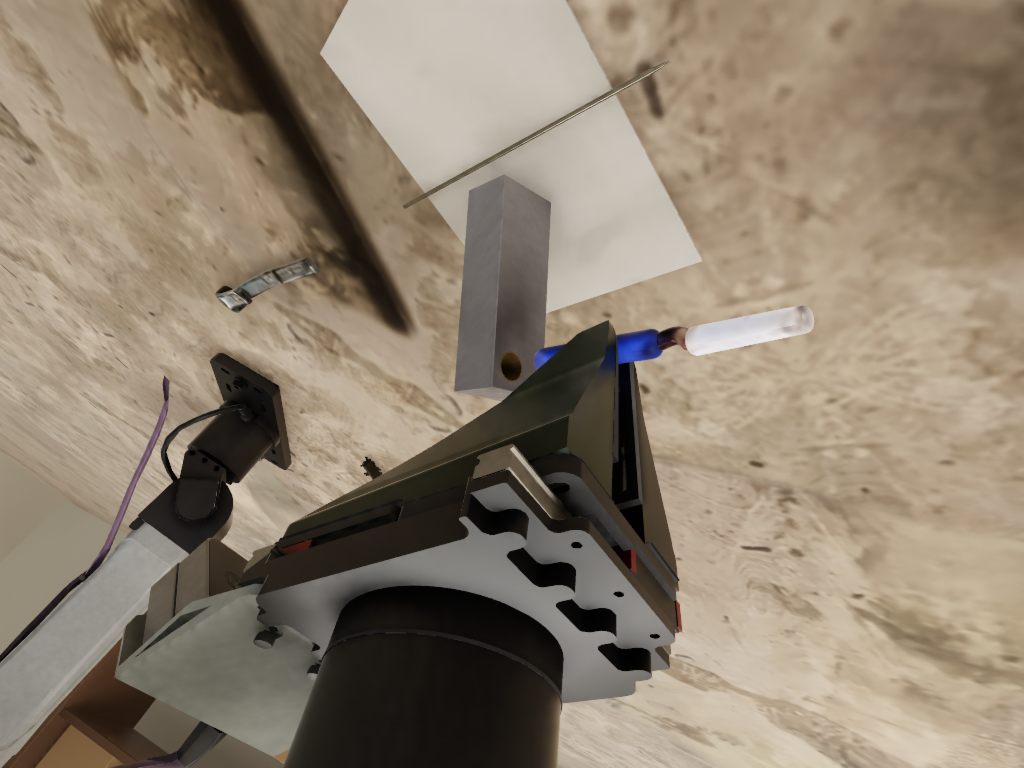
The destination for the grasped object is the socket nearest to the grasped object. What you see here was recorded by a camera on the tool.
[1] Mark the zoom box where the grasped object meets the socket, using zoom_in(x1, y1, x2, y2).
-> zoom_in(470, 300, 570, 400)
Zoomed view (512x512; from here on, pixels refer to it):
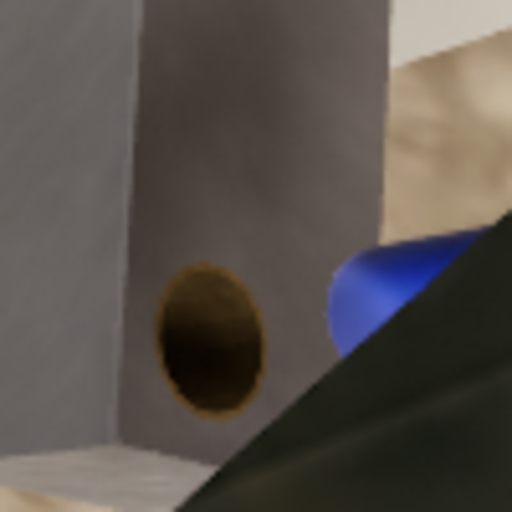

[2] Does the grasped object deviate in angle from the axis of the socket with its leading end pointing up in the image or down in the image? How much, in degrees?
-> down, 1°

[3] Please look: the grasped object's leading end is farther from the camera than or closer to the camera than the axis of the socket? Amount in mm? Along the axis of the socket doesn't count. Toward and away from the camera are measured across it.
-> farther, 2.7 mm

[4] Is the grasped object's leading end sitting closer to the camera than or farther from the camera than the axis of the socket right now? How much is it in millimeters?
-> farther, 2.7 mm

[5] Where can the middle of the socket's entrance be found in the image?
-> (212, 341)

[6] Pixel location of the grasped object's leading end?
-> (353, 318)

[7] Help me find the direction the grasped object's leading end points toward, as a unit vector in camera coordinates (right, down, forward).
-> [-0.72, 0.11, 0.69]

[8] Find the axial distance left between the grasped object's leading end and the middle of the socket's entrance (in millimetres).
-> 12.0 mm

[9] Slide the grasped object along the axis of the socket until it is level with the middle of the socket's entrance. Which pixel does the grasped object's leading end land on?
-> (235, 336)

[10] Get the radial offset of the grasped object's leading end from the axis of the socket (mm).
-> 2.8 mm
